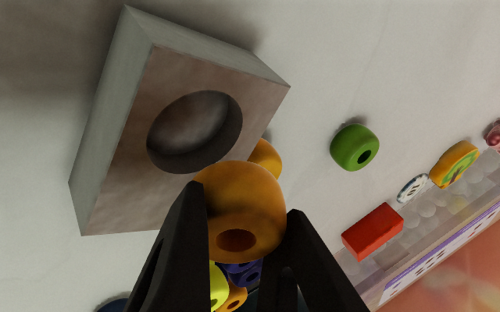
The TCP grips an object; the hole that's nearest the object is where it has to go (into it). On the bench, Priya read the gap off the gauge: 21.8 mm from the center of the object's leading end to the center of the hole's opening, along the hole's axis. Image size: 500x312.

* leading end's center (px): (233, 187)
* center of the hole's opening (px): (197, 135)
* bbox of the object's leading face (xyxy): [190, 156, 276, 214]
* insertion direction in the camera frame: [-0.49, -0.63, 0.60]
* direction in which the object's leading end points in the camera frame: [-0.06, -0.68, 0.73]
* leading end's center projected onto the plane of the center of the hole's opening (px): (203, 144)
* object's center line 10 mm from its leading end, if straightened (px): (250, 212)
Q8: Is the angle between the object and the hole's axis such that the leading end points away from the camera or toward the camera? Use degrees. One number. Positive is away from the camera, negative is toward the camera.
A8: +12
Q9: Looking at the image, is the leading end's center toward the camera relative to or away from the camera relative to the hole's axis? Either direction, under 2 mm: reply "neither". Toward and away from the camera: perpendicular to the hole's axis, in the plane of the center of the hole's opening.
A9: away
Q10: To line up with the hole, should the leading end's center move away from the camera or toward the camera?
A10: toward
